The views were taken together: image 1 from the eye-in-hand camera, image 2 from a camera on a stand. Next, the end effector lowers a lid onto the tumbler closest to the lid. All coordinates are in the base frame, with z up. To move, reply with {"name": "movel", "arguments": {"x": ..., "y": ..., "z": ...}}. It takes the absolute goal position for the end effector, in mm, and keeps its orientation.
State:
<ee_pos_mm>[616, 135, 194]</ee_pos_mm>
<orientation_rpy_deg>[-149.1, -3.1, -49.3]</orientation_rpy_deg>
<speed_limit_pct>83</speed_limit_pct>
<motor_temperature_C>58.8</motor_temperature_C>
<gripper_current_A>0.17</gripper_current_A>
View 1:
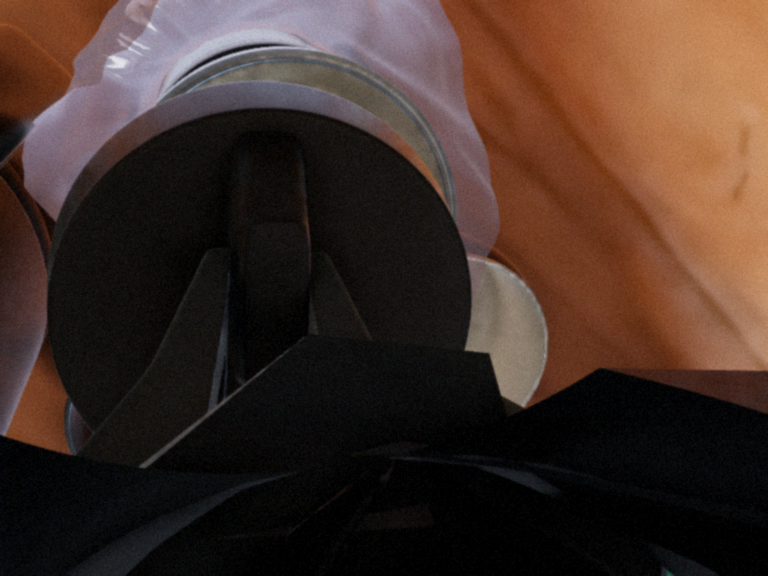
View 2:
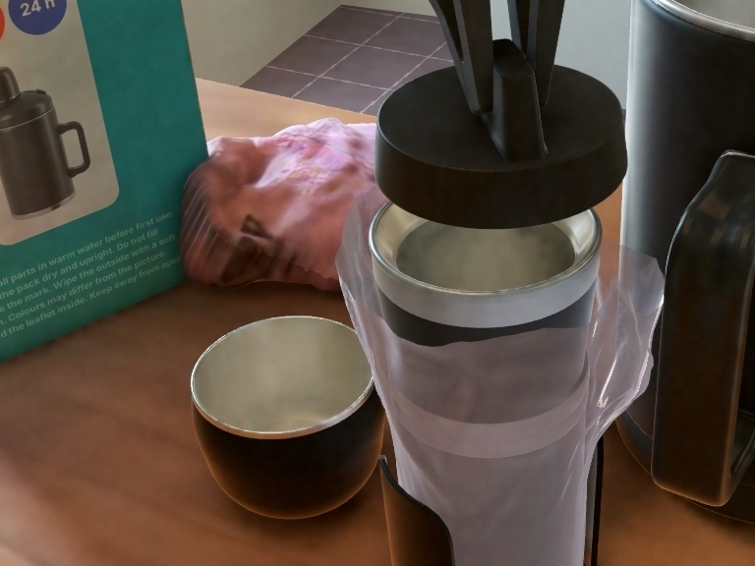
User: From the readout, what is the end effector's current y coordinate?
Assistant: 135
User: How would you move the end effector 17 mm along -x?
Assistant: {"name": "movel", "arguments": {"x": 599, "y": 135, "z": 194}}
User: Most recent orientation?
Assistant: [-149.1, -3.1, -49.3]
